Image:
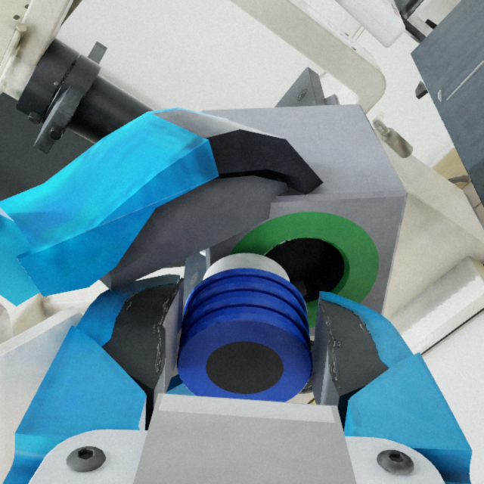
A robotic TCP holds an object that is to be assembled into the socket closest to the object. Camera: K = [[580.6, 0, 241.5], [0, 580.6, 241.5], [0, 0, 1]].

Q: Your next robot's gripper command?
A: Tilt the object's rear end 5° right and 3° away from the camera, pivoting on its leading end. Move the object 20.5 mm right and 3.7 mm away from the camera. Then slide it straight in.
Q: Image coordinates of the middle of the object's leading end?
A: (246, 286)
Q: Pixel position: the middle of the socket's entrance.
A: (300, 275)
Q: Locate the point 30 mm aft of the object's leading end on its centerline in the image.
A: (245, 347)
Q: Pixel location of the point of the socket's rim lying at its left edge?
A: (254, 283)
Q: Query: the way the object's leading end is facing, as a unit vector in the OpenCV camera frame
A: [0.02, -0.59, 0.81]
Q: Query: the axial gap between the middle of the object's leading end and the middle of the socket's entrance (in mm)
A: 4.6 mm
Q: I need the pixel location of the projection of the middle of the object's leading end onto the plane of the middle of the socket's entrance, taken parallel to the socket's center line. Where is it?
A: (245, 277)
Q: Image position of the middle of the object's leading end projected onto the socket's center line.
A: (302, 283)
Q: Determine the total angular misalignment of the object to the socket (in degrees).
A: 6°
